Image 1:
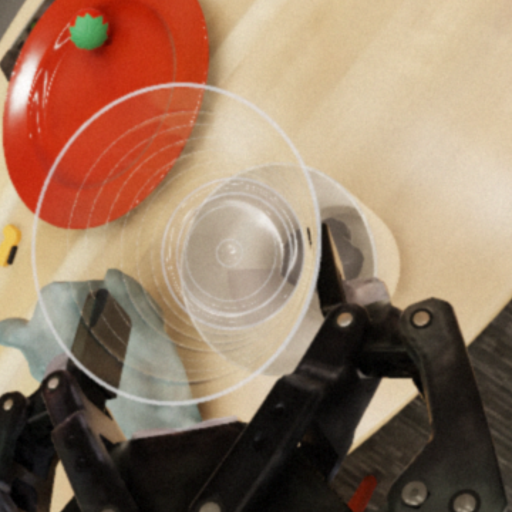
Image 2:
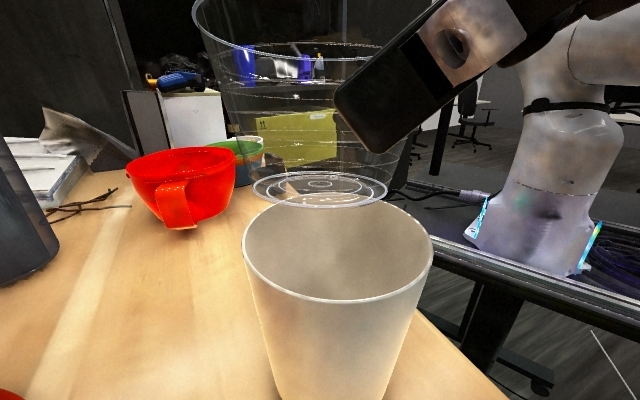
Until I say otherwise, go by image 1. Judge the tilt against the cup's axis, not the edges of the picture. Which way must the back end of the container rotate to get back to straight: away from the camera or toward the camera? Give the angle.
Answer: Away from the camera, 8.3°

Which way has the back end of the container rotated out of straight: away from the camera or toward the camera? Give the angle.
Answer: Toward the camera, 8.3°

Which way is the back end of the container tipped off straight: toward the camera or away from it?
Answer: The back end is tipped toward the camera.

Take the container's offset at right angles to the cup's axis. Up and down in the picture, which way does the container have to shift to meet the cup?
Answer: Down

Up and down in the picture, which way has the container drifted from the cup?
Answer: Up

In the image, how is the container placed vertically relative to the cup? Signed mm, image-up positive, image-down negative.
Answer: +6.4 mm

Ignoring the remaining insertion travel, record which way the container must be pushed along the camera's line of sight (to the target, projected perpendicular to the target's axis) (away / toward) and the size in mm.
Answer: Toward, 5.9 mm

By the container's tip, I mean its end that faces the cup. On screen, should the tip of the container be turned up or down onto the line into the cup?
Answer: up

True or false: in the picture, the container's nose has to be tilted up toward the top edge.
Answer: True
